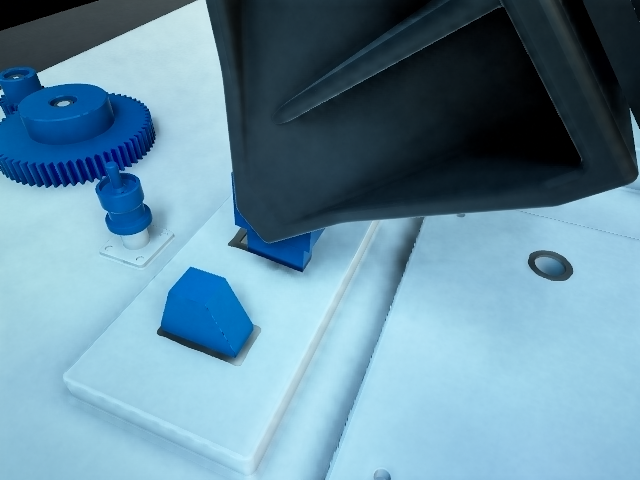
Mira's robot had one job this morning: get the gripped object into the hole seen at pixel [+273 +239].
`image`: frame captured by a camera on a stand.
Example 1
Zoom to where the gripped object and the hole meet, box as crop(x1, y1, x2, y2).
crop(200, 190, 370, 360)
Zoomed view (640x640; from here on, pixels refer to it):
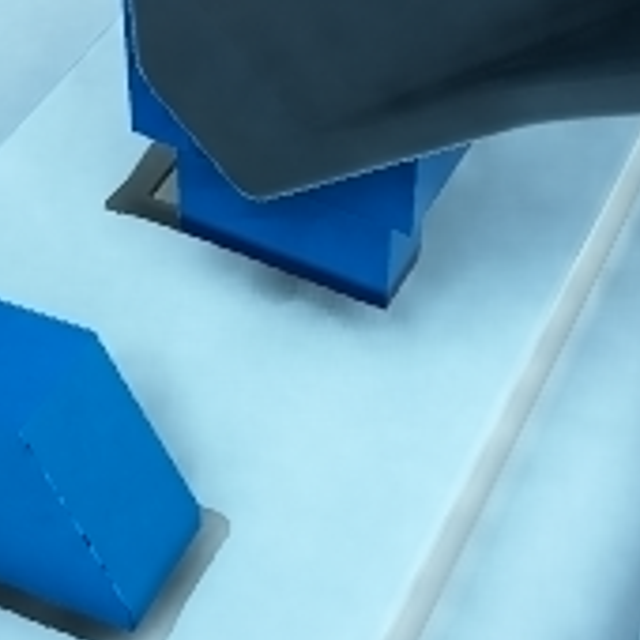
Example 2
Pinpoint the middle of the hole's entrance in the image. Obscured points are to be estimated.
(274, 188)
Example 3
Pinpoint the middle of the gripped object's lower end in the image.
(305, 235)
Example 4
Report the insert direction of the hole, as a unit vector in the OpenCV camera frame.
[-0.02, 0.74, 0.67]
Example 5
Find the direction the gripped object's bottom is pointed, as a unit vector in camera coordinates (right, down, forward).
[-0.08, 0.71, 0.70]
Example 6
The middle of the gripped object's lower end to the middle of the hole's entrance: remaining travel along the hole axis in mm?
8.5 mm
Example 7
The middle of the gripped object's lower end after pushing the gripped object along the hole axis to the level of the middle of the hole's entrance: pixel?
(310, 316)
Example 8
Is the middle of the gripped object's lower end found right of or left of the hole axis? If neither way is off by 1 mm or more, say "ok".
Right
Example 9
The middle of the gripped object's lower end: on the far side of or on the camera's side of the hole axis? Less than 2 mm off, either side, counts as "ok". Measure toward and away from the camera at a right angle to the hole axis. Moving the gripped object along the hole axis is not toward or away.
Camera's side
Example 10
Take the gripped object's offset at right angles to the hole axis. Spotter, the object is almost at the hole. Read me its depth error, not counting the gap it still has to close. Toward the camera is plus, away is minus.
+14.8 mm
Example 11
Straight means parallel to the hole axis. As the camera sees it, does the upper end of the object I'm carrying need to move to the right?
No
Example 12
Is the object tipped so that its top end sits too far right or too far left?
right
